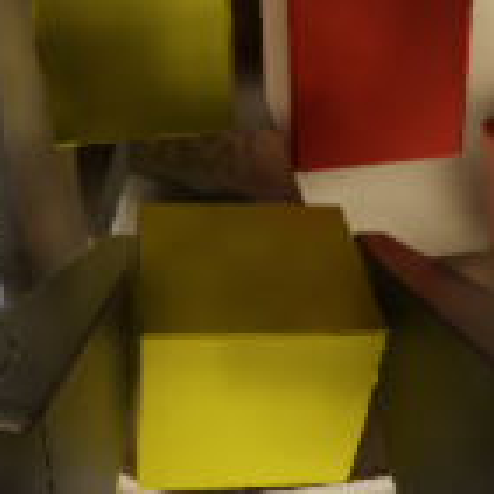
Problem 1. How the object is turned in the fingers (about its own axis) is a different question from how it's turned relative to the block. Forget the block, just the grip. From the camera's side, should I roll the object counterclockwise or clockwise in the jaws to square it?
counterclockwise
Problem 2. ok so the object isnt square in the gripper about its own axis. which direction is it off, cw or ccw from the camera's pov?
cw
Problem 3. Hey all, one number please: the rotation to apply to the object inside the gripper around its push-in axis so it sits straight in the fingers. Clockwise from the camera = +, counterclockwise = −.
-3.1°
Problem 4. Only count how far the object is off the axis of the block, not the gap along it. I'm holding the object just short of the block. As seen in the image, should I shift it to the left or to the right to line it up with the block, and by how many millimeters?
To the left, 5.3 mm
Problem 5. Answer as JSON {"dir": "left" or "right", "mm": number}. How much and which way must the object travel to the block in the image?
{"dir": "left", "mm": 5.3}
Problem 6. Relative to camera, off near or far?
Near
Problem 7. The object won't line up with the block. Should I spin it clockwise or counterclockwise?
Spin it 12.8° clockwise.
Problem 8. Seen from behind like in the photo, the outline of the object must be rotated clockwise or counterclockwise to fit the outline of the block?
clockwise
